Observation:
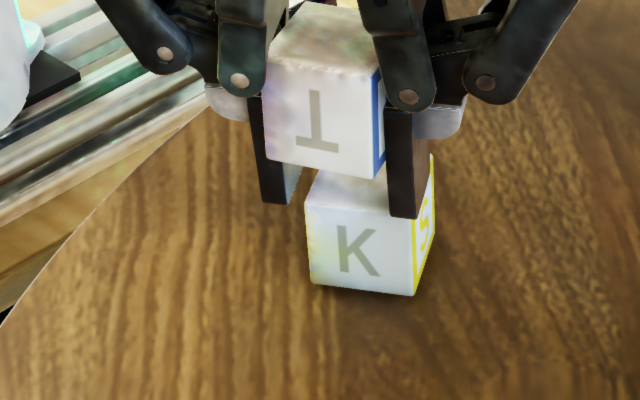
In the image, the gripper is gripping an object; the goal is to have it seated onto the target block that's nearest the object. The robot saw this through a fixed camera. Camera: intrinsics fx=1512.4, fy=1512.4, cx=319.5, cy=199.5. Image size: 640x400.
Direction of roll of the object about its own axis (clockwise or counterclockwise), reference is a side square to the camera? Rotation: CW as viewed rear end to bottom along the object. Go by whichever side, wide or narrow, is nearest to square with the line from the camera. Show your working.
Across its bottom, its midline runs from x=288, y=128 to x=394, y=150
Square to the camera, that would run from x=283, y=141 to x=397, y=136
So it's rolled about 23° clockwise
So: clockwise
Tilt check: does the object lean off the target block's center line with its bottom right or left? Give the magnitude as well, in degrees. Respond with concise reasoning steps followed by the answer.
Bottom at x=340, y=139
30 mm back along its center line: x=336, y=39
If it were straight, that would be at x=334, y=39
The difference has a component of 1.6 px right
At about 4.06 px/mm, that's 1.6 / 4.06 = 0.4 mm
Its rear end leans asin(0.4 / 30) = 1° that way, so its bottom points left
So: 1° left
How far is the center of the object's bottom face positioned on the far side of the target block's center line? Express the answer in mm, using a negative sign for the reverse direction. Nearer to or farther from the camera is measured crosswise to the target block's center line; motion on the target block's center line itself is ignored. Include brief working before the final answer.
Bottom at x=340, y=139, target block at x=369, y=176
Gap along the axis ≈ 18.9 mm
Pushed straight on, it lands at x=343, y=197
Its miss has a component of 19.7 px towards the camera
Scale that way ≈ 2.2 px/mm
Offset = 19.7 / 2.2 = 9.0 mm
So: -9.0
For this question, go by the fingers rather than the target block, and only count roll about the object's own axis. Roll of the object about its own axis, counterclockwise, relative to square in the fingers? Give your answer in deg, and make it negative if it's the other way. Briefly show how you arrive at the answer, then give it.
Across its bottom, its midline runs from x=288, y=128 to x=394, y=150
Square in the fingers, that would run from x=285, y=133 to x=396, y=145
So it's rolled about 9° clockwise
So: -9
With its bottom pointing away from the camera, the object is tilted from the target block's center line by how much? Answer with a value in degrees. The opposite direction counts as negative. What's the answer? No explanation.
0
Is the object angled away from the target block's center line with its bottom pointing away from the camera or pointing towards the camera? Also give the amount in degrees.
0°
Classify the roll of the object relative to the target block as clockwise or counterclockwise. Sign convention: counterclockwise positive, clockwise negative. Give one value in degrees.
-8
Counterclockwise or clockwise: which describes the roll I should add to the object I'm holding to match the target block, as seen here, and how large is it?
Counterclockwise, 8°.
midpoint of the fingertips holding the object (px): x=346, y=189
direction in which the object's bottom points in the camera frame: [0.04, 0.80, 0.60]
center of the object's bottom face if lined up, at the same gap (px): x=366, y=118
